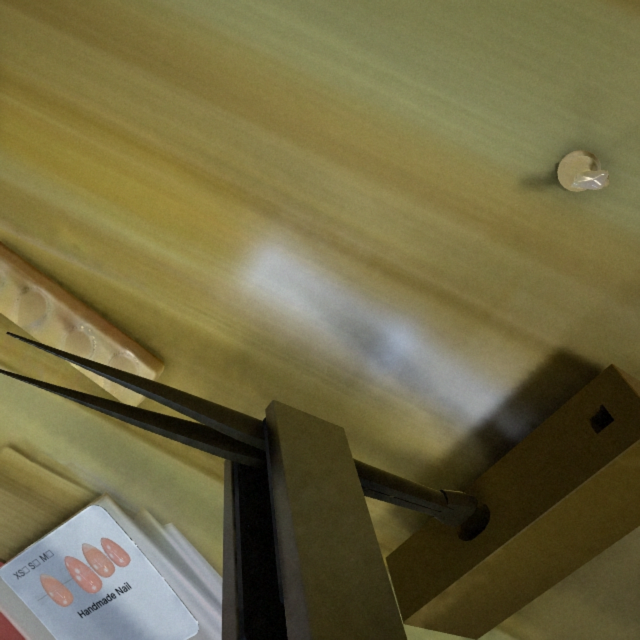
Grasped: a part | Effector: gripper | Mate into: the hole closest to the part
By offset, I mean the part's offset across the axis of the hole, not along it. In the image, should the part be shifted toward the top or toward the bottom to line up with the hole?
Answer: Toward the bottom
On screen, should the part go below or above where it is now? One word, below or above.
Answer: below
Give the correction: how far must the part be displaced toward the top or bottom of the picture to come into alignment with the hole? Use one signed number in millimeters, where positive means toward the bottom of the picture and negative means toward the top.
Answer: +2.2 mm
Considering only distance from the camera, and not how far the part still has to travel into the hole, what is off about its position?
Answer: It is too far from the camera
